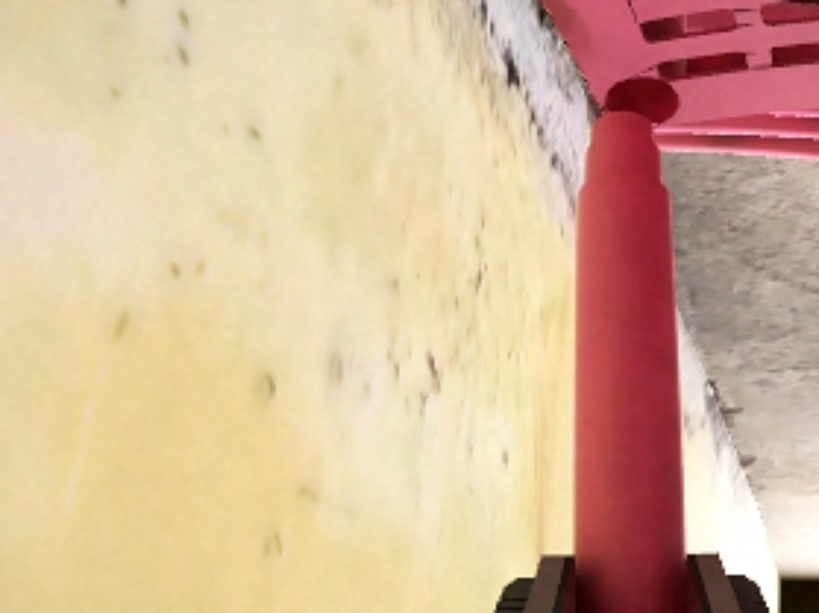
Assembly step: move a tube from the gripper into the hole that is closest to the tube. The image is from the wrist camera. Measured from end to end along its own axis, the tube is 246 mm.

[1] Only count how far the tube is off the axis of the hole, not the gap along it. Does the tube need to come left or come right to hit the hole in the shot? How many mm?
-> Right, 5.3 mm
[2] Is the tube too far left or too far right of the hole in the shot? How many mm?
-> Left, 5.3 mm
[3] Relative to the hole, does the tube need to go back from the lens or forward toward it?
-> Forward toward the lens, 2.0 mm.
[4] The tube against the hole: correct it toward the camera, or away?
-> toward the camera
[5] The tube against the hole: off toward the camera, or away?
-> away
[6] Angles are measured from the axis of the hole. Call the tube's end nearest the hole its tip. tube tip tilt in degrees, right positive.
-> -3.3
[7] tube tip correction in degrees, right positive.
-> 3.3
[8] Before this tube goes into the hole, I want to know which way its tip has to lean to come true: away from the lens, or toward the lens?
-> Toward the lens
